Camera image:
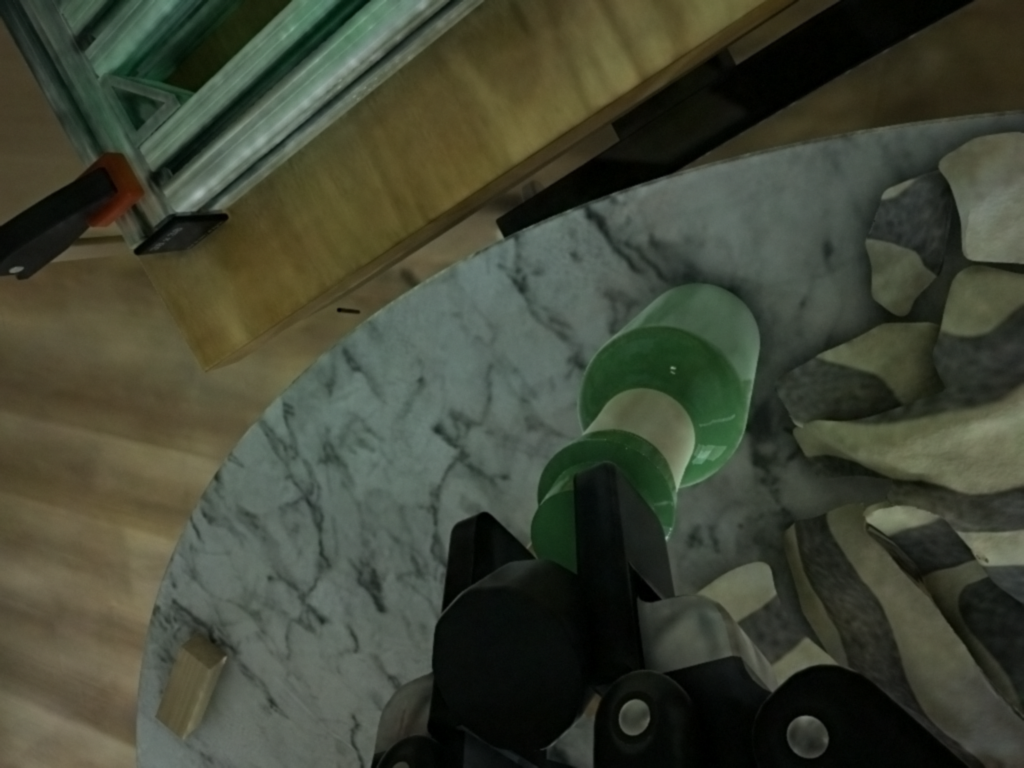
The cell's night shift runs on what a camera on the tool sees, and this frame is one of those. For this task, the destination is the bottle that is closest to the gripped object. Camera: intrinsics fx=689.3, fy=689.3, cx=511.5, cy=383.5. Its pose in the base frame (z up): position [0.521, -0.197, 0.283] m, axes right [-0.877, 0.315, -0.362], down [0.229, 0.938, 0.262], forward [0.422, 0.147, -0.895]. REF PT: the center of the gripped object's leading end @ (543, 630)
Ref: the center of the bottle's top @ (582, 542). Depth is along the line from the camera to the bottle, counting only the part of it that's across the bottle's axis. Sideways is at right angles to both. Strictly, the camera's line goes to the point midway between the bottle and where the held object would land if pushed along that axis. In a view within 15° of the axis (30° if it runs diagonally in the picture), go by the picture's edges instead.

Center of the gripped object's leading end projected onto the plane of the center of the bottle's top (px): (582, 559)

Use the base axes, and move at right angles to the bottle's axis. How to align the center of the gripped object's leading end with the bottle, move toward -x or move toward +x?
-x

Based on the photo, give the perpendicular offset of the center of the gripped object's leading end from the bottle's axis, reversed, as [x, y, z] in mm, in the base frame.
[-1.1, -3.3, 0.0]
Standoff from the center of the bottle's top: 22.2 mm

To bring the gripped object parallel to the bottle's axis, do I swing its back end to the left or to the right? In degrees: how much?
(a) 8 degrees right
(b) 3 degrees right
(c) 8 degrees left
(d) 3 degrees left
a

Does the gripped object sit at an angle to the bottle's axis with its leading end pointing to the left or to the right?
Right
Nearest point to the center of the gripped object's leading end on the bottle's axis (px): (542, 611)

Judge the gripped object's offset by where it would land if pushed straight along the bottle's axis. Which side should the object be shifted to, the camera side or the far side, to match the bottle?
The camera side, 3.1 mm.

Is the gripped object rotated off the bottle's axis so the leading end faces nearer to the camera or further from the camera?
Further
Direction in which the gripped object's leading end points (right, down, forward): [0.41, -0.04, 0.91]

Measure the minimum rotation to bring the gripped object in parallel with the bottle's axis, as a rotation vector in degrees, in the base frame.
[-13, 1, 0]
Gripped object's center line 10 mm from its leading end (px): (516, 657)
